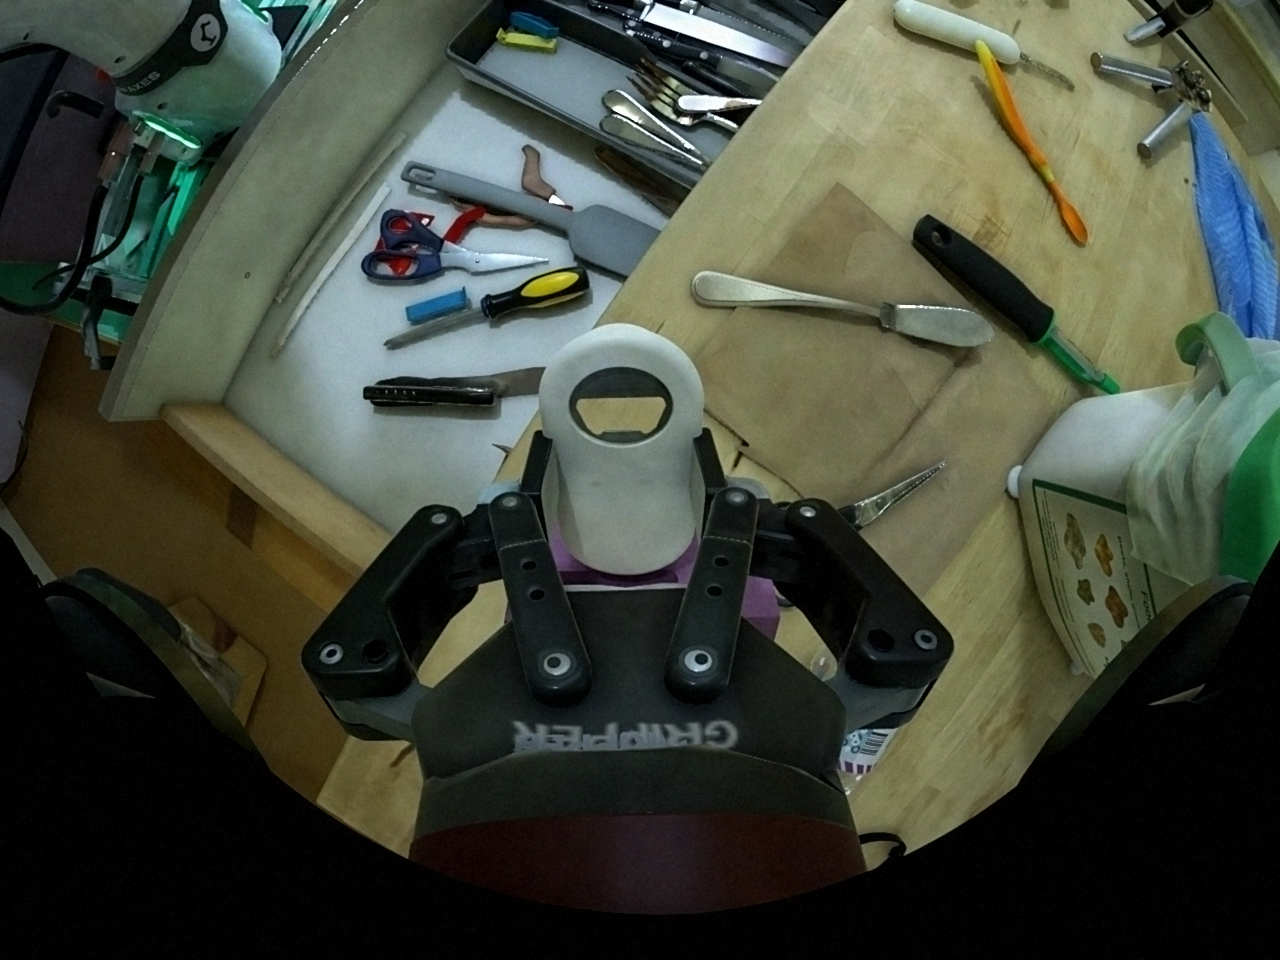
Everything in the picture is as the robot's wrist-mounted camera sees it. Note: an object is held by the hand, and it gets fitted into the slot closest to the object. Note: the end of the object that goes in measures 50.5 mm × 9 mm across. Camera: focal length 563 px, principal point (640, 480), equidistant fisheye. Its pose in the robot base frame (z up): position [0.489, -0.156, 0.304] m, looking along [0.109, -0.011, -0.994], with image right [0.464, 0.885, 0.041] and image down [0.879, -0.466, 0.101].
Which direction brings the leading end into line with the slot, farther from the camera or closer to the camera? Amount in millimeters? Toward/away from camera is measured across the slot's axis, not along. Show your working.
Leading end at (628, 570), slot at (610, 581)
Gap along the axis ≈ 0.4 mm
Pushed straight in, it lands at (628, 571)
Its miss has a component of 9.0 px farther from the camera
Scale that way ≈ 1.87 px/mm
Offset = 9.0 / 1.87 = 4.8 mm
Answer: Closer, 4.8 mm

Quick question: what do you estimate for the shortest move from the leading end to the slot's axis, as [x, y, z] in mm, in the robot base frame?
[-0.6, -7.6, 4.1]

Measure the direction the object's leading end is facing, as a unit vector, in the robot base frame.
[0.73, -0.34, -0.59]

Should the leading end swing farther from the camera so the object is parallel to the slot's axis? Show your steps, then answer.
If it were straight, the object would be seen about 42° from end-on
It's seen about 39° from end-on
Its back end leans 42 - 39 = 3° closer to the camera, so its leading end points farther from the camera
Answer: No

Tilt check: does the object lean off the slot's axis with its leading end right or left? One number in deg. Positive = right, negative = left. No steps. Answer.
0

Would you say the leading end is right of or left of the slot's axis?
Right

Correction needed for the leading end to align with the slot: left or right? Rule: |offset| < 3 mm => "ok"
Left

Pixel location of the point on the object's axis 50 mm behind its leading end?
(624, 476)

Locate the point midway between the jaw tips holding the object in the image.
(622, 448)

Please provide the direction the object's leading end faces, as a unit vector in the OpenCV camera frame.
[0.02, 0.74, 0.67]

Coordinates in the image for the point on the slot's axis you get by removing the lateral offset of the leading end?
(610, 580)
